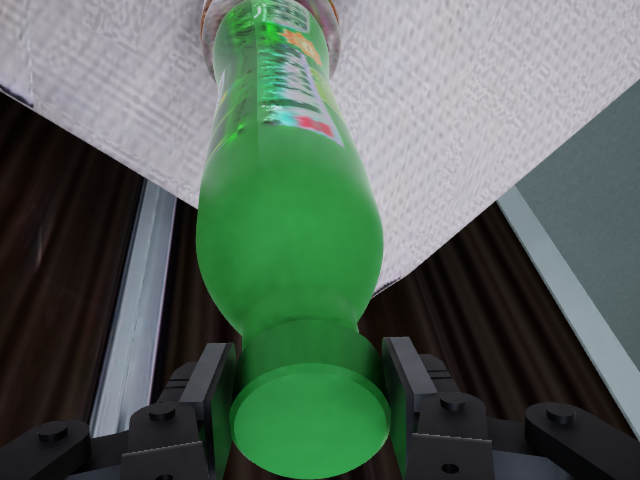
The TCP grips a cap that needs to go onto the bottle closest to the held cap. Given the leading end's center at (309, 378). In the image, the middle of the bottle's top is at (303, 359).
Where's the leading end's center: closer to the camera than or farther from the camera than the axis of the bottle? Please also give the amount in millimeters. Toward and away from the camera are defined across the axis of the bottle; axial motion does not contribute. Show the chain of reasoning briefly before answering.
Leading end at (309, 378), bottle at (303, 359)
Gap along the axis ≈ 8.2 mm
Pushed straight on, it lands at (306, 355)
Its miss has a component of 4.0 px closer to the camera
Scale that way ≈ 2.35 px/mm
Offset = 4.0 / 2.35 = 1.7 mm
=> Closer, 1.7 mm
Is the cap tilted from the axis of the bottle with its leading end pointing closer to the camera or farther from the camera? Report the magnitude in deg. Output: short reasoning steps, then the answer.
If it were straight, the cap would be seen about 52° from end-on
It's seen about 44° from end-on
Its tail end leans 52 - 44 = 8° closer to the camera, so its leading end points farther from the camera
=> Farther, 8 degrees
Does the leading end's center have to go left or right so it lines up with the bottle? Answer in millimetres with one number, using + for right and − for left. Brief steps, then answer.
Leading end at (309, 378), bottle at (303, 359)
Gap along the axis ≈ 8.2 mm
Pushed straight on, it lands at (306, 355)
Its miss has a component of 4.4 px right
Scale that way ≈ 3.56 px/mm
Offset = 4.4 / 3.56 = 1.2 mm
=> -1.2
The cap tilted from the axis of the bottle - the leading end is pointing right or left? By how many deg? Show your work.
Leading end at (309, 378)
10 mm back along its center line: (310, 406)
If it were straight, that would be at (313, 409)
The difference has a component of 2.7 px left
At about 3.92 px/mm, that's 2.7 / 3.92 = 0.7 mm
Its tail end leans asin(0.7 / 10) = 4° that way, so its leading end points right
=> Right, 4 degrees
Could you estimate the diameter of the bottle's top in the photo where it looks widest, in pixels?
117 px
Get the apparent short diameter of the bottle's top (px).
77 px
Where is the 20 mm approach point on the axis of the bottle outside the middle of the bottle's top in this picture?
(309, 420)
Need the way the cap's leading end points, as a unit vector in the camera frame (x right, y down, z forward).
[-0.03, -0.51, 0.86]
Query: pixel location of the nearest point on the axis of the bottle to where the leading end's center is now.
(305, 383)
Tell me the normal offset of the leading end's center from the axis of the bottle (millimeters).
2.1 mm
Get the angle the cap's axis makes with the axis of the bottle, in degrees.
9 degrees
